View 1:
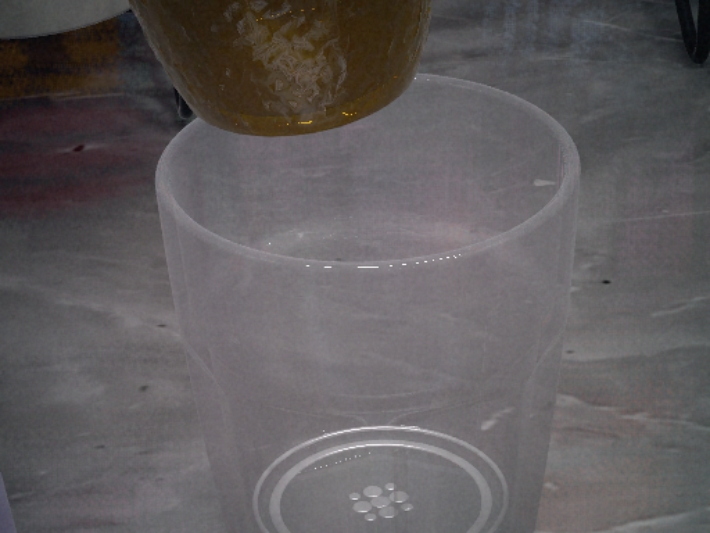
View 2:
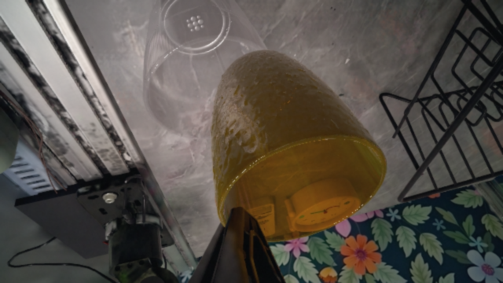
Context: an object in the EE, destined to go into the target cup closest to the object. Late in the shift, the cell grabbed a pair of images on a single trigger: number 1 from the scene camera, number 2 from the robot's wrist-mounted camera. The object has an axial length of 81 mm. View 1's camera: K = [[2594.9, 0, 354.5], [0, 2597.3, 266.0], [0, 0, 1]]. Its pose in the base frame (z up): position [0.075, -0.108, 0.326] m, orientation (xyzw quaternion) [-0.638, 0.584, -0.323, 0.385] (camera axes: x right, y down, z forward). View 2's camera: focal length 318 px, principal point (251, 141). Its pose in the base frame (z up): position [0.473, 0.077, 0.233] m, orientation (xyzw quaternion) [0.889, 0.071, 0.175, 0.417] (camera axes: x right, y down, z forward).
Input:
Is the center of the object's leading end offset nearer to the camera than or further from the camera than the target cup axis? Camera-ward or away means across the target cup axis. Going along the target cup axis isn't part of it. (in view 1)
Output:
Further

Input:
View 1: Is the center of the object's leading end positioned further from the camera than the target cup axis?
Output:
Yes

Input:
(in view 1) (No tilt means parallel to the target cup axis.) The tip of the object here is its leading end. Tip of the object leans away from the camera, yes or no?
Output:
Yes

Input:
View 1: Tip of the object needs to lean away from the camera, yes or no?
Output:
No

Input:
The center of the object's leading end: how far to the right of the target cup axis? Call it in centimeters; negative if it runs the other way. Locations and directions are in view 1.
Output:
-1.22

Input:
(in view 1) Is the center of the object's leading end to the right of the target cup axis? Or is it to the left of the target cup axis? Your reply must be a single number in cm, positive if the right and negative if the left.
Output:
-1.22

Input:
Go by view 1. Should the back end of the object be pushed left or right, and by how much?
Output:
Right, 6°

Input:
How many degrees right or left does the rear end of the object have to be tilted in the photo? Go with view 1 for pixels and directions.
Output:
6° right.

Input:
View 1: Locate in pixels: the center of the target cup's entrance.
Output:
(367, 161)

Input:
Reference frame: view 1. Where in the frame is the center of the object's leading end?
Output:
(302, 78)

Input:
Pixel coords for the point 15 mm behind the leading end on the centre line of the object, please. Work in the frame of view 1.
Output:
(291, 13)

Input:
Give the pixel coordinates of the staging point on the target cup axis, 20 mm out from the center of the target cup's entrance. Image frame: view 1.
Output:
(363, 69)

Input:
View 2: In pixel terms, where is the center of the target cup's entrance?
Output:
(214, 96)

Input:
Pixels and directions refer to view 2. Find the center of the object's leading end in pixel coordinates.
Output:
(259, 85)

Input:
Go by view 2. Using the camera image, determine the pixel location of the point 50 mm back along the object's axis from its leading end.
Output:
(283, 145)

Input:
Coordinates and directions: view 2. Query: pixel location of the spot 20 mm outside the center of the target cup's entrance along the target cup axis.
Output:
(221, 119)

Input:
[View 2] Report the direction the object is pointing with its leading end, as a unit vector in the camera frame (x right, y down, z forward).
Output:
[-0.22, -0.70, 0.68]

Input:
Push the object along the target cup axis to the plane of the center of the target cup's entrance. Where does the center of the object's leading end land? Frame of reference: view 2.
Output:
(256, 78)

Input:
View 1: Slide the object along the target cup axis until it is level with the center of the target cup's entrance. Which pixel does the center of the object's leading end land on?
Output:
(304, 108)

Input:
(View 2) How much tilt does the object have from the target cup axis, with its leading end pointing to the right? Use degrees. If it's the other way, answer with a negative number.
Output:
1

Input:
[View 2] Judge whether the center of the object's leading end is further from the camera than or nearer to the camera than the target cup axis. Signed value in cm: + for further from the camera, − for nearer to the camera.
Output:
-0.31

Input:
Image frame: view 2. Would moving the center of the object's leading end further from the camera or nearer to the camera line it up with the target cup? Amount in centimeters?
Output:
Further, 0.31 cm
